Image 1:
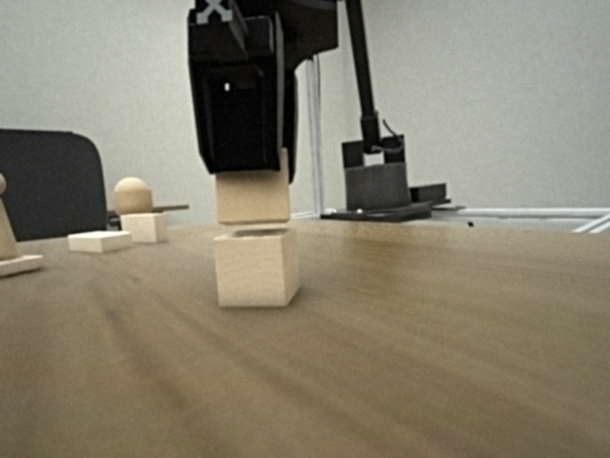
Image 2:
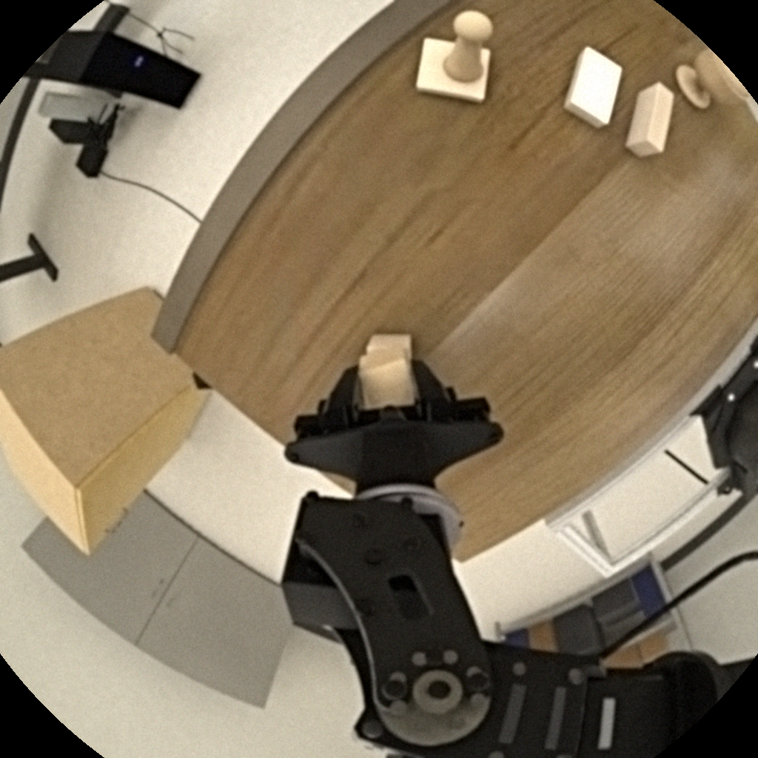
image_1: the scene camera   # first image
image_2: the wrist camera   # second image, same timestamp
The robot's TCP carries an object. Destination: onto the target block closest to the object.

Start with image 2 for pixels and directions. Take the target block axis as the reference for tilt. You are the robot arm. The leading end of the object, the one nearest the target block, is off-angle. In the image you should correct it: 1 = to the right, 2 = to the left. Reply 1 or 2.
1
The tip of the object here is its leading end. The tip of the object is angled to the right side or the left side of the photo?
It is angled to the left side.
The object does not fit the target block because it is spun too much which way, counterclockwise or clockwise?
counterclockwise
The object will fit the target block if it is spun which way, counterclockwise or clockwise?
clockwise
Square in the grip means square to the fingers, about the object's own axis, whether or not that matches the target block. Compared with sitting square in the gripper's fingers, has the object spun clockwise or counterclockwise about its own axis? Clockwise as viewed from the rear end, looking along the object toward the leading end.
counterclockwise
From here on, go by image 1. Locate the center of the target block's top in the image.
[257, 232]
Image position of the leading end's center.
[255, 223]
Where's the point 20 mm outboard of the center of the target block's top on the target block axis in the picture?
[253, 185]
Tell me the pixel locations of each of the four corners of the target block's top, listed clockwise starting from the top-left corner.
[212, 238], [238, 229], [296, 227], [281, 235]
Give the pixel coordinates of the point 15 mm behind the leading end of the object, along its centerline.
[254, 188]
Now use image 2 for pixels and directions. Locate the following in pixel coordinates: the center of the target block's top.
[388, 366]
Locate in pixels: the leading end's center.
[387, 368]
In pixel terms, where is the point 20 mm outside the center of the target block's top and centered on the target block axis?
[385, 379]
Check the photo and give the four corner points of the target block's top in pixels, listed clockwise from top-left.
[366, 347], [409, 347], [409, 385], [369, 385]
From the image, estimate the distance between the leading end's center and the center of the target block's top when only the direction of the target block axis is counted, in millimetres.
4.0
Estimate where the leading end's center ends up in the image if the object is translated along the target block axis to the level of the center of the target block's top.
[388, 366]
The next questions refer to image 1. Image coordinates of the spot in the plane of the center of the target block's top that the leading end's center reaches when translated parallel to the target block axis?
[256, 232]
